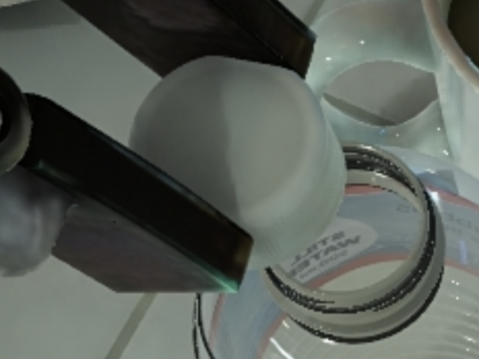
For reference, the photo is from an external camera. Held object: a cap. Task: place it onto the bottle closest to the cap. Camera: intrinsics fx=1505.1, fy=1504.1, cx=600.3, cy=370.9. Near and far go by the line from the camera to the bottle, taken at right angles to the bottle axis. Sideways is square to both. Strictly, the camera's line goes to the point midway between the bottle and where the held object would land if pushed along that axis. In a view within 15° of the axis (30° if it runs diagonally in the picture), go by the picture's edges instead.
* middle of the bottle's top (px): (342, 217)
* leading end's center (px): (249, 180)
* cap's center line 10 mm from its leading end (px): (231, 147)
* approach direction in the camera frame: [-0.04, 0.28, 0.96]
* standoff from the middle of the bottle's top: 10.3 mm
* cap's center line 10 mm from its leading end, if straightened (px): (234, 148)
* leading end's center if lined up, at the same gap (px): (332, 187)

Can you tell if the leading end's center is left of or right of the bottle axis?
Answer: left

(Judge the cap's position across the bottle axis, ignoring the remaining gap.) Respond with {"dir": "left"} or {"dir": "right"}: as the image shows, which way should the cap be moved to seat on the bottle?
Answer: {"dir": "right"}

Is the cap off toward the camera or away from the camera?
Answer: away from the camera

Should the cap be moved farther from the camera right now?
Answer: No

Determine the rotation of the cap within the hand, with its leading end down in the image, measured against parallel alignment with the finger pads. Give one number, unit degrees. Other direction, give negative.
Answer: -0.6

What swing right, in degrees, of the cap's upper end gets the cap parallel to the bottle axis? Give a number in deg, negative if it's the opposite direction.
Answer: 2.2

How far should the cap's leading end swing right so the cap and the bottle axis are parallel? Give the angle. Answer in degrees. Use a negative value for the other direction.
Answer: -2.2
